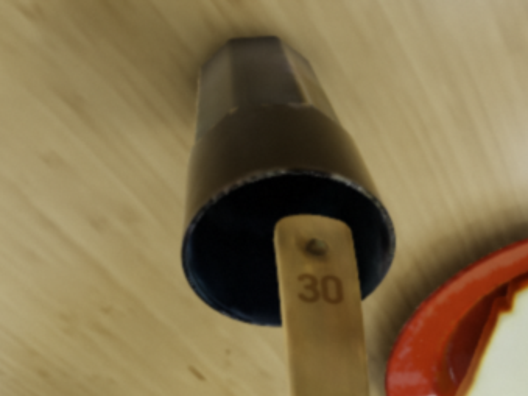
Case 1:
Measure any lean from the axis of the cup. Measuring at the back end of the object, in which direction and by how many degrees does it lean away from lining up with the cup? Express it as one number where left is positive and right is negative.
+4°
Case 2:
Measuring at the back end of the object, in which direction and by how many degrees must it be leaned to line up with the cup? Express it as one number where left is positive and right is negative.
-4°
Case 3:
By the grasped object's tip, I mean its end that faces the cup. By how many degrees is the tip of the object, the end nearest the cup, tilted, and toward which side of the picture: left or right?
4° to the right
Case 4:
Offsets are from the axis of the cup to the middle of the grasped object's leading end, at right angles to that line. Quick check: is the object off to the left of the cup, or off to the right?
It's off to the right.
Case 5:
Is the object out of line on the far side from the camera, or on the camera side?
On the camera side, 23.6 mm.
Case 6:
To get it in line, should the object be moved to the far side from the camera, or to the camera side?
To the far side from the camera, 23.6 mm.
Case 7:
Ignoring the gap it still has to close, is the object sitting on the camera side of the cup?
Yes
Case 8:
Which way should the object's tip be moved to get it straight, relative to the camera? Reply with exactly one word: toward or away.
away
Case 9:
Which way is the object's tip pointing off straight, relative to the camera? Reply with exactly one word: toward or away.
toward
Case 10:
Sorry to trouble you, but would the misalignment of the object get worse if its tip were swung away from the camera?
No
